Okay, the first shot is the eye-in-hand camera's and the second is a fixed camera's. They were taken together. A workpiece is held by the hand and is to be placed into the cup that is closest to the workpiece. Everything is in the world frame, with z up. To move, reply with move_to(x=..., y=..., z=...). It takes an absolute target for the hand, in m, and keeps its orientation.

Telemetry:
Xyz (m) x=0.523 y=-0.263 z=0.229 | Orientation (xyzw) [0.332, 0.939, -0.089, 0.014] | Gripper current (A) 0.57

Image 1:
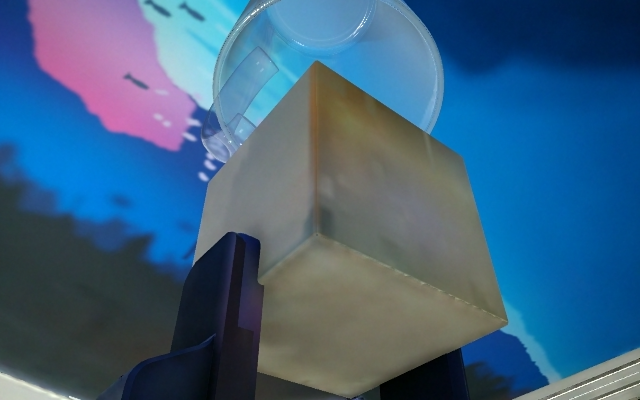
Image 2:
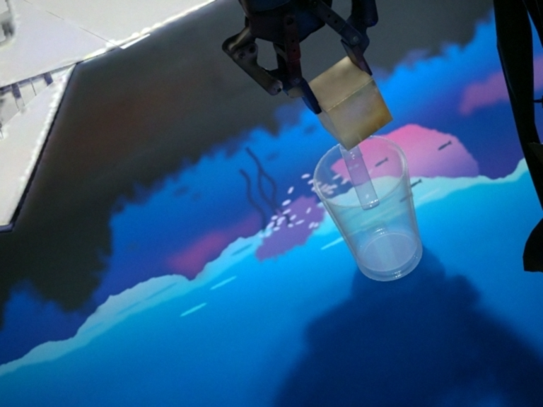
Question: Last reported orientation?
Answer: [0.332, 0.939, -0.089, 0.014]
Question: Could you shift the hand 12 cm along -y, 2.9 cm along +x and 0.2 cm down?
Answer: move_to(x=0.552, y=-0.383, z=0.227)
